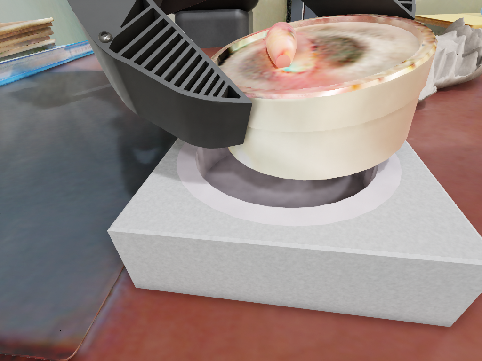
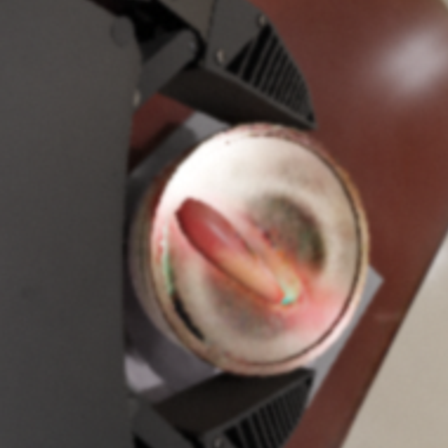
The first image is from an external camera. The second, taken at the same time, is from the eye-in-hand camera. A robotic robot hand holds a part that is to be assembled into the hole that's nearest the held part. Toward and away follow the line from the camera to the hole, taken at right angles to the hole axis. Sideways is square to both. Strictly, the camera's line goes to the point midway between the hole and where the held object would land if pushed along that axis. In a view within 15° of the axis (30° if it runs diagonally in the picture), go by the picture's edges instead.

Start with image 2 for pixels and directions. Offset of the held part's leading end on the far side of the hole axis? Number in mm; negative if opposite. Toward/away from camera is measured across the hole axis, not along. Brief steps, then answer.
Image 2: leading end at (230, 249), hole at (222, 293)
Image 1: leading end at (309, 122), hole at (282, 149)
Let g be the gap along the axis, d the offset away from image 2's camera, and s the offset downward in image 2
s ≈ -13.6 mm
In image 2 it looks 7.3 mm out along the axis: 0.38 g + 0.92 d + 0.08 s = 7.3
In image 1 it looks 12.4 mm out along the axis: 0.87 g - 0.22 d - 0.43 s = 12.4
Solving: g = 8.9 mm, d = 5.4 mm
Answer: 5.4

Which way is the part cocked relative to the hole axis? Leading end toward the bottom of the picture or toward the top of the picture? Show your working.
Leading end at (230, 249)
30 mm back along its center line: (267, 249)
If it were straight, that would be at (265, 231)
The difference has a component of 17.3 px toward the bottom of the picture
At about 3.22 px/mm, that's 17.3 / 3.22 = 5.4 mm
Its rear end leans asin(5.4 / 30) = 10° that way, so its leading end points toward the top of the picture
Answer: Up

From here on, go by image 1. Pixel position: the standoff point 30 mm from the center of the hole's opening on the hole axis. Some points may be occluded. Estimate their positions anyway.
(286, 80)

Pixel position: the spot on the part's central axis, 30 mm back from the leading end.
(308, 52)

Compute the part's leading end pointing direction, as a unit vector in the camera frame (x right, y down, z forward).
[0.19, 0.72, 0.67]

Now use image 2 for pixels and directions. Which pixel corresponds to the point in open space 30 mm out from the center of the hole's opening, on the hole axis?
(255, 282)

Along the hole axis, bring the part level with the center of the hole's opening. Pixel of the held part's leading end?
(221, 253)

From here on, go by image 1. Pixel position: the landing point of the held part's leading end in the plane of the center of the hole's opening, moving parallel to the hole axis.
(307, 140)

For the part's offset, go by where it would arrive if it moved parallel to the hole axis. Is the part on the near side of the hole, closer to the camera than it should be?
No

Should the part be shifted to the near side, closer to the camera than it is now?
Yes

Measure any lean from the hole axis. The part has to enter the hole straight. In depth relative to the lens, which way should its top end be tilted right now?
Away from the lens

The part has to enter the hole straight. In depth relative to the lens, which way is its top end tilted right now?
Toward the lens
